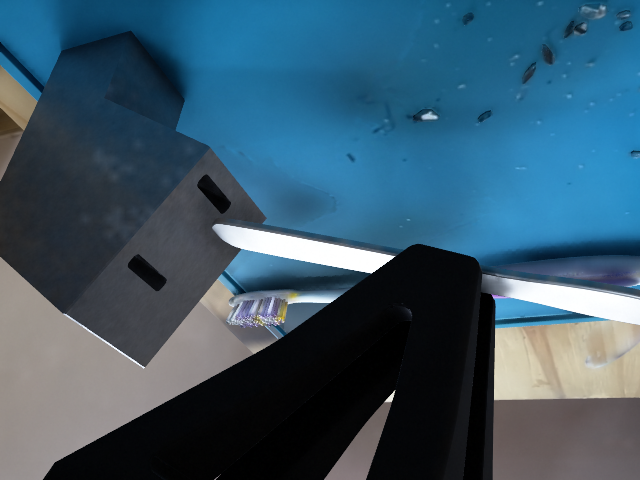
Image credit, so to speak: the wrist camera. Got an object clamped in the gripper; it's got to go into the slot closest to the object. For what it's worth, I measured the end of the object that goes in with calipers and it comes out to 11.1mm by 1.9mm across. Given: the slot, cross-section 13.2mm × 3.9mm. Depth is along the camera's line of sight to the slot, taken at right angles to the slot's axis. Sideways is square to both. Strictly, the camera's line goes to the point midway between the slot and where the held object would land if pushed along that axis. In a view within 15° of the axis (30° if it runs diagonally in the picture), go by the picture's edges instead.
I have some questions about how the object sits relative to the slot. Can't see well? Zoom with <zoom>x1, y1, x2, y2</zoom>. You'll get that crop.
<zoom>150, 110, 340, 300</zoom>
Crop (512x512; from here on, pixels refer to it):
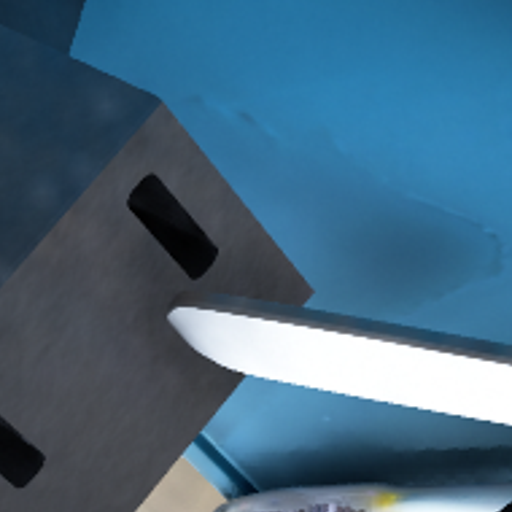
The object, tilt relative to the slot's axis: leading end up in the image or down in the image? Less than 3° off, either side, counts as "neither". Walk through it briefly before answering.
Leading end at [178, 324]
30 mm back along its center line: [434, 371]
If it were straight, that would be at [400, 453]
The difference has a component of 87.9 px up in the image
At about 12.18 px/mm, that's 87.9 / 12.18 = 7.2 mm
Its back end leans asin(7.2 / 30) = 14° that way, so its leading end points down in the image
Final answer: Down
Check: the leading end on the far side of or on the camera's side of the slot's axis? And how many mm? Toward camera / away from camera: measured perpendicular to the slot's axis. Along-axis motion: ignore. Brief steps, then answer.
Leading end at [178, 324], slot at [174, 228]
Gap along the axis ≈ 3.5 mm
Pushed straight in, it lands at [155, 311]
Its miss has a component of 25.1 px away from the camera
Scale that way ≈ 8.02 px/mm
Offset = 25.1 / 8.02 = 3.1 mm
Final answer: Far side, 3.1 mm
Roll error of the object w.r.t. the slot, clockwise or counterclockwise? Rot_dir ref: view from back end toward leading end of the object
Clockwise
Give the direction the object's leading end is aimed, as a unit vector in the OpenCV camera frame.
[-0.79, -0.14, 0.59]
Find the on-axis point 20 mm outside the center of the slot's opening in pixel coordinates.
[315, 302]
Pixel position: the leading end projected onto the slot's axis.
[197, 240]
